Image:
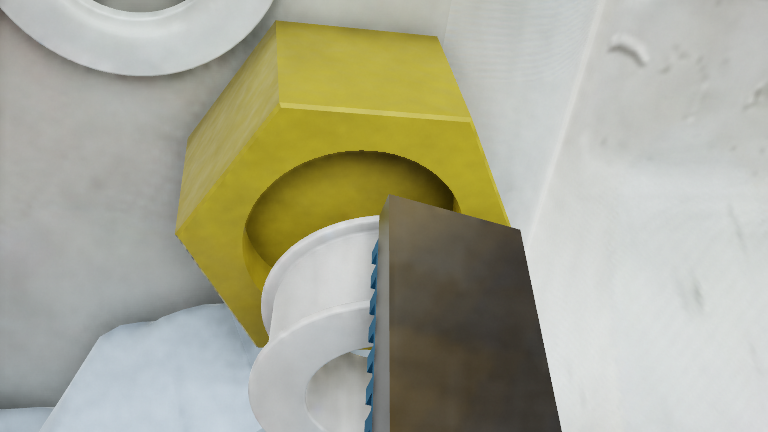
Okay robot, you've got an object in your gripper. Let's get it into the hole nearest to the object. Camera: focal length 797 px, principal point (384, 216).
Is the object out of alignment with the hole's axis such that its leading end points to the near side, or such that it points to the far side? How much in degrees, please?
near side, 4°
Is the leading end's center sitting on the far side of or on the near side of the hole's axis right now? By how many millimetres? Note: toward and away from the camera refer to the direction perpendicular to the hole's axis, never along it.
near side, 5.7 mm
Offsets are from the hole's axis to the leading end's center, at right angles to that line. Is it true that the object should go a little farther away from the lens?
Yes
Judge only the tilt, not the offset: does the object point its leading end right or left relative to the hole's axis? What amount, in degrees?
right, 8°
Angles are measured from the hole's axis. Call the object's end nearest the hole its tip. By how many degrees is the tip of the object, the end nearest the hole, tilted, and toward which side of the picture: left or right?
8° to the right
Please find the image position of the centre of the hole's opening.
(354, 244)
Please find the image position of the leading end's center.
(391, 310)
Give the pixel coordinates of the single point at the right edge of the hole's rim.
(464, 226)
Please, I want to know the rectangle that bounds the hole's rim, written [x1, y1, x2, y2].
[242, 151, 464, 324]
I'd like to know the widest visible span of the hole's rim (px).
223 px
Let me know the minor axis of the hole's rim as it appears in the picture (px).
172 px
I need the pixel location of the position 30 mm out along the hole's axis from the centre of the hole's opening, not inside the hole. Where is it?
(375, 380)
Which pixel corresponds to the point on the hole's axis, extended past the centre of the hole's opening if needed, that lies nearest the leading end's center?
(369, 342)
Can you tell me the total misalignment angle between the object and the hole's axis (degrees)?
8°
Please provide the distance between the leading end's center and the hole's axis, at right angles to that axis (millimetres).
6.9 mm
